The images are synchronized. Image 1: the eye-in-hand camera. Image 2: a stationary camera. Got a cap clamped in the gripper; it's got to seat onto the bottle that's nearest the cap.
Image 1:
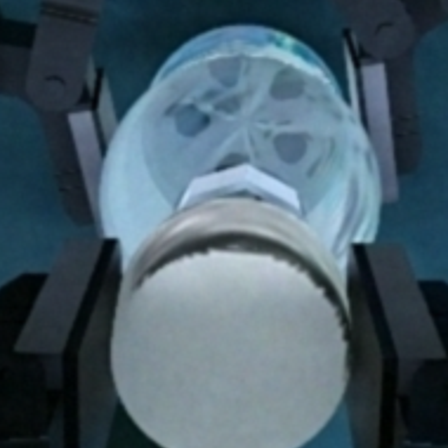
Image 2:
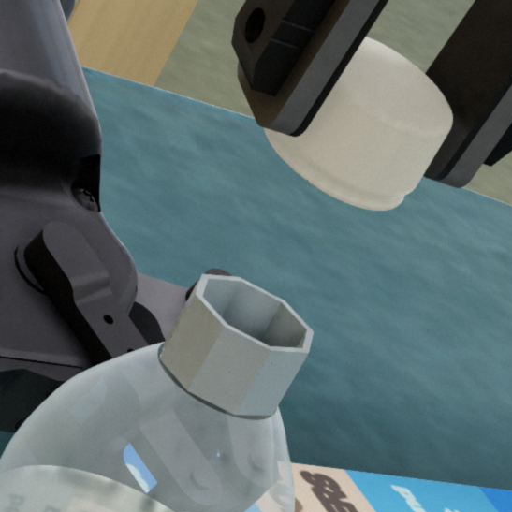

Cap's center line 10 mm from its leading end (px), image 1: (232, 330)
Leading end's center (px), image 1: (233, 300)

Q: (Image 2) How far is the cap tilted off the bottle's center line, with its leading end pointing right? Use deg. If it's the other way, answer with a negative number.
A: -4

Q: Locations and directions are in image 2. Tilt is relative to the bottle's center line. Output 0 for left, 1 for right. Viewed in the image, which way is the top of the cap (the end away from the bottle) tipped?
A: 1
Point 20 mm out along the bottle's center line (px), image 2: (304, 226)
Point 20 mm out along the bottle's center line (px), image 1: (235, 290)
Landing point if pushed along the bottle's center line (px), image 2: (250, 305)
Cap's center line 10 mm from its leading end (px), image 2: (360, 116)
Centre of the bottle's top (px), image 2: (255, 312)
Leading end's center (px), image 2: (333, 158)
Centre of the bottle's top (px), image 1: (237, 255)

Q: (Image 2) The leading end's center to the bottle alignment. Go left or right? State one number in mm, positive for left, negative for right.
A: -1.6
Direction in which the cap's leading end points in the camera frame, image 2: [-0.52, 0.73, 0.44]
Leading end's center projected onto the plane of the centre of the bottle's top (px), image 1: (236, 240)

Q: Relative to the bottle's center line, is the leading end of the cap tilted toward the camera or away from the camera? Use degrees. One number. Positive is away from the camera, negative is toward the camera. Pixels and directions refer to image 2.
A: 4

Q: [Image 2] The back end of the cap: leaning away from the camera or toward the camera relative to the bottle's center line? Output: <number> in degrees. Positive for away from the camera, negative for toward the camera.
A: -4

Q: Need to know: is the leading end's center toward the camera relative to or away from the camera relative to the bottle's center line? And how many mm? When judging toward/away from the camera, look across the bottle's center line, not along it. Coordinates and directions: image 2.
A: 2.1 mm away

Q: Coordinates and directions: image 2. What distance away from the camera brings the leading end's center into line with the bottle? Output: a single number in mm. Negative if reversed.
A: -2.1

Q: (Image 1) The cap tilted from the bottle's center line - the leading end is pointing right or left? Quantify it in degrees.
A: 1 deg left

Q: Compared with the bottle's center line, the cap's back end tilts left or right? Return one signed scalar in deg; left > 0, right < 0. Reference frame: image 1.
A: -1

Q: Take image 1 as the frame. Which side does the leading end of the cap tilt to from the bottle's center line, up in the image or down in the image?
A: Up

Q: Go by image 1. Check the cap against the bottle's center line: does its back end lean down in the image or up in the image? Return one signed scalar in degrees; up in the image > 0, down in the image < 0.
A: -6
